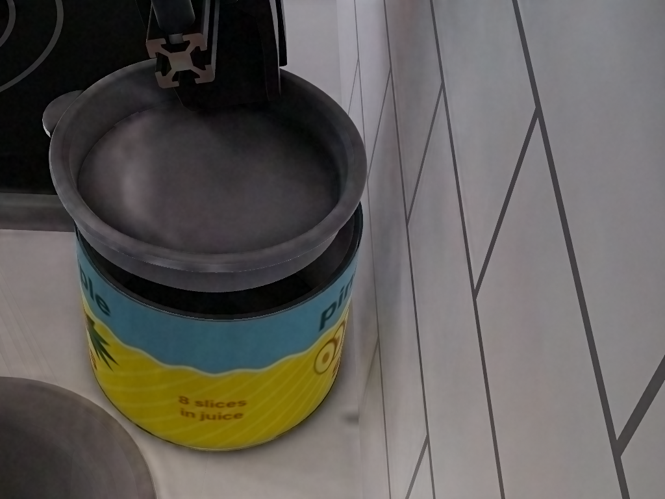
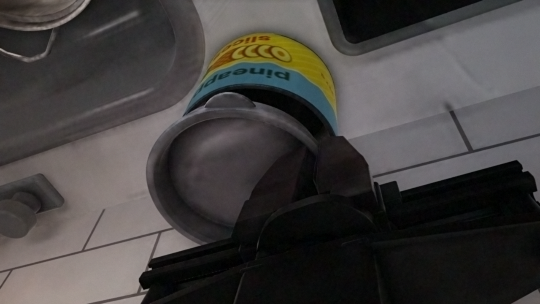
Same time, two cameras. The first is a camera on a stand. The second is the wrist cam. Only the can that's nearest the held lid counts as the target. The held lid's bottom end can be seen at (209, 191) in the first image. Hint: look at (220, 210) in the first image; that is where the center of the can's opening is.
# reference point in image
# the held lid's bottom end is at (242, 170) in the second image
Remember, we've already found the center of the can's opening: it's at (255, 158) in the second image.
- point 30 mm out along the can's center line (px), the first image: (222, 109)
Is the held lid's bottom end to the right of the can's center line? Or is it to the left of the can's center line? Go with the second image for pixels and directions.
left
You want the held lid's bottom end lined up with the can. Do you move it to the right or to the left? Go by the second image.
right
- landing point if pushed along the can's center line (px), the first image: (208, 219)
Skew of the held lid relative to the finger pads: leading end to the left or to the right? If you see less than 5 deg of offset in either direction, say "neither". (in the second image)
neither
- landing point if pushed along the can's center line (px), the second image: (246, 155)
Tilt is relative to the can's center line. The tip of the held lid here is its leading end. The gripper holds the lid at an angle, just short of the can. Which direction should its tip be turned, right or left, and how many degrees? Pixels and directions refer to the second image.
Right, 2 degrees
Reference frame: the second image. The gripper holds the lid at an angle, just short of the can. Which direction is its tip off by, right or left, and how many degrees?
Left, 2 degrees
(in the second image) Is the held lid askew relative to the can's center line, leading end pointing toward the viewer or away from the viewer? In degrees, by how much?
0 deg
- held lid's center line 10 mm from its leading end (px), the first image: (210, 156)
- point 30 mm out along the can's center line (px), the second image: (245, 212)
